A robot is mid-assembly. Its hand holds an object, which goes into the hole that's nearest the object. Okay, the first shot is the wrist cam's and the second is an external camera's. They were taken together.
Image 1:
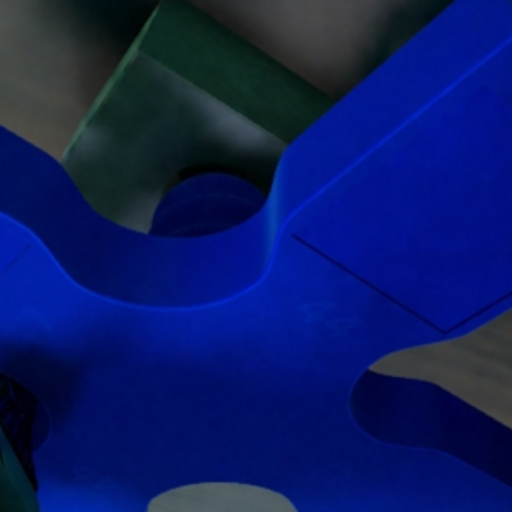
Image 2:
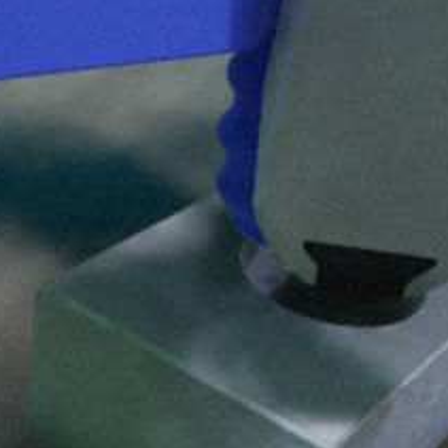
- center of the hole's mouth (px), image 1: [220, 211]
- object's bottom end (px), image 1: [218, 206]
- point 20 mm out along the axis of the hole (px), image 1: [197, 292]
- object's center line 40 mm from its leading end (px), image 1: [199, 406]
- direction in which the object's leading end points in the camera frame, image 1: [-0.01, -0.65, 0.76]
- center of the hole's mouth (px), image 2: [334, 271]
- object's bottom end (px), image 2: [299, 229]
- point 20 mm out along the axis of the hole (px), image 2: [374, 117]
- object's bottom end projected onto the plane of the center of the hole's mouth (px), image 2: [292, 261]
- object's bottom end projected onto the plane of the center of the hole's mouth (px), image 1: [223, 190]

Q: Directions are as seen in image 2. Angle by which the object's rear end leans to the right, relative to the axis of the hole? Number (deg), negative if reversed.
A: -1

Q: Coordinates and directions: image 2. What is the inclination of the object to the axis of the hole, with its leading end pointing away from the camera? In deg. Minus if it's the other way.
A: -7
